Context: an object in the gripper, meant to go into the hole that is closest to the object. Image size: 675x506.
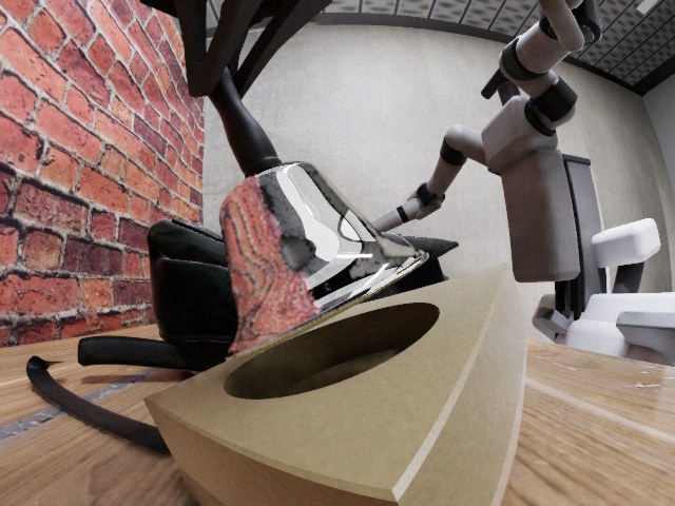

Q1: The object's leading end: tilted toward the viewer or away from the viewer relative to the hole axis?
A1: Toward
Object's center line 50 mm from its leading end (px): (266, 187)
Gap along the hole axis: 11 mm

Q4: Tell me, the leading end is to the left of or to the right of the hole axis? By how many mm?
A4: Right, 4 mm
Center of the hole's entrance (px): (329, 343)
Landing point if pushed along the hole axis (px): (340, 340)
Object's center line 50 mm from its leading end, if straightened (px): (281, 177)

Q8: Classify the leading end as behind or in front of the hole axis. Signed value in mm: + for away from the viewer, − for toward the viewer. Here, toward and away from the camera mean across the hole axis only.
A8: -1
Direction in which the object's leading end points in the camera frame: [0.47, 0.88, -0.11]

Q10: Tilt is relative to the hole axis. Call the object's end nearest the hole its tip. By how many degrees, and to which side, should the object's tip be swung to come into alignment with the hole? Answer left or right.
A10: 7 degrees, left
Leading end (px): (329, 311)
